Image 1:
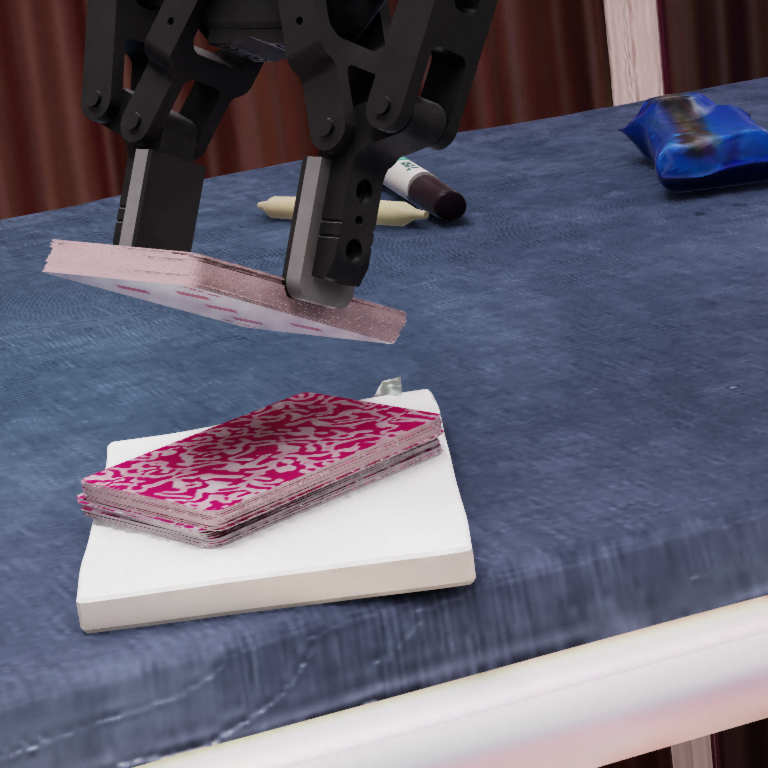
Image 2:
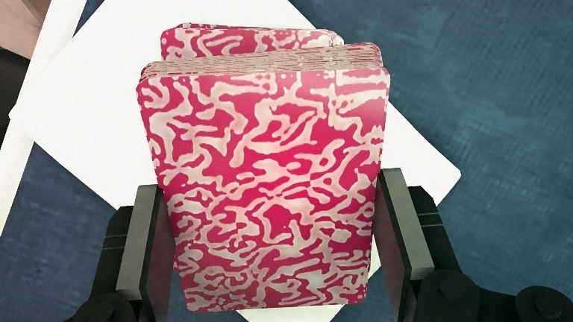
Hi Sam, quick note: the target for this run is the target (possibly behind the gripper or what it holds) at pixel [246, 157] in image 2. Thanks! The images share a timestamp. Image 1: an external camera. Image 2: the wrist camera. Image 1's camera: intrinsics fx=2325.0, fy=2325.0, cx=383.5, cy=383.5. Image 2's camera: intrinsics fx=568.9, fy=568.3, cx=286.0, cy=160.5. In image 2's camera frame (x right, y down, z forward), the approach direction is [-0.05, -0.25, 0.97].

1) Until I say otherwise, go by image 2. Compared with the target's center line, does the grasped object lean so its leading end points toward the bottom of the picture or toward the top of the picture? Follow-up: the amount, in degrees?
up, 25 degrees

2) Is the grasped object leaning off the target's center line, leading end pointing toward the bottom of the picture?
no

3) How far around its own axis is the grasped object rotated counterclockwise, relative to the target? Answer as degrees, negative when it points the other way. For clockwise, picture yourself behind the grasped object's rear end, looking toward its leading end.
6

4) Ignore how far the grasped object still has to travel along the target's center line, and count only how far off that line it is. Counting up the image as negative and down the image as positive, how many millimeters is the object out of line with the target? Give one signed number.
-0.7 mm
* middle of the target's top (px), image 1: (263, 445)
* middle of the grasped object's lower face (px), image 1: (222, 310)
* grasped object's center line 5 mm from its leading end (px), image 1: (225, 292)
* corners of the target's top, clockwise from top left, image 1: (74, 477), (304, 391), (447, 414), (215, 508)
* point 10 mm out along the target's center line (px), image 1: (258, 411)
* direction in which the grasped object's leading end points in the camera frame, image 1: [-0.18, 0.98, -0.05]
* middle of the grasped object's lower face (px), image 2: (273, 186)
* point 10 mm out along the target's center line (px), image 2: (246, 164)
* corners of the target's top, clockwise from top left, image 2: (158, 27), (333, 30), (324, 271), (167, 271)
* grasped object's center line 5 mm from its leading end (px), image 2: (274, 198)
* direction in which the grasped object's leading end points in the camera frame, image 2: [-0.05, -0.63, 0.77]
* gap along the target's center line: 38.1 mm
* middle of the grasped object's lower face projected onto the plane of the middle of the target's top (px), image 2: (271, 154)
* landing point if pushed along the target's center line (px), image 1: (240, 442)

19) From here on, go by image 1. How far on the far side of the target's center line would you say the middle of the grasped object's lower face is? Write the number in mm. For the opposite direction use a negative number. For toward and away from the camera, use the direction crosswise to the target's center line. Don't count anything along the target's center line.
6.0
